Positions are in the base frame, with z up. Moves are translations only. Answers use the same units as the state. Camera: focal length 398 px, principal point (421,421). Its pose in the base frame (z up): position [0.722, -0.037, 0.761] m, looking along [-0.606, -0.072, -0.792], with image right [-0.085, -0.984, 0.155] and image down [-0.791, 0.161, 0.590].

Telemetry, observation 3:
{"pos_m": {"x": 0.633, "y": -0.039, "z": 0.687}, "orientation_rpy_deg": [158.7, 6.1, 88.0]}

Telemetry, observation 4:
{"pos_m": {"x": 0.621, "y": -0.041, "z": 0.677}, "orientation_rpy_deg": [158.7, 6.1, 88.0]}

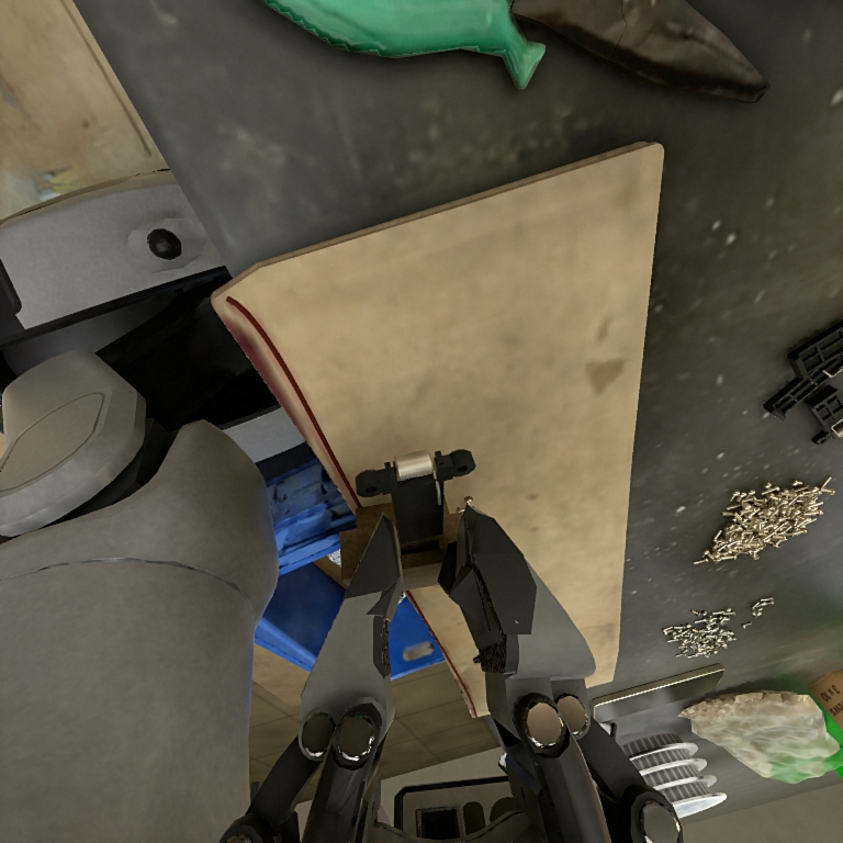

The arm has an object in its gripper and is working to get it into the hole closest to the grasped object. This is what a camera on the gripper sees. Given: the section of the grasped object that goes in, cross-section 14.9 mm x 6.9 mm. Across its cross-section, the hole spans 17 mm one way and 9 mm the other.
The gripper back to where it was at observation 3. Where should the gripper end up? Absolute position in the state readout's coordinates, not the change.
{"x": 0.633, "y": -0.039, "z": 0.687}
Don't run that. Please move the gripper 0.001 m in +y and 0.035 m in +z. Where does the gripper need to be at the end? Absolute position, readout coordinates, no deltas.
{"x": 0.621, "y": -0.040, "z": 0.712}
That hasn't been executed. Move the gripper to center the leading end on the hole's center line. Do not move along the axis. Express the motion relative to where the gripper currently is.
{"x": 0.000, "y": 0.000, "z": 0.000}
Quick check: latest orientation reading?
[158.7, 6.1, 88.0]
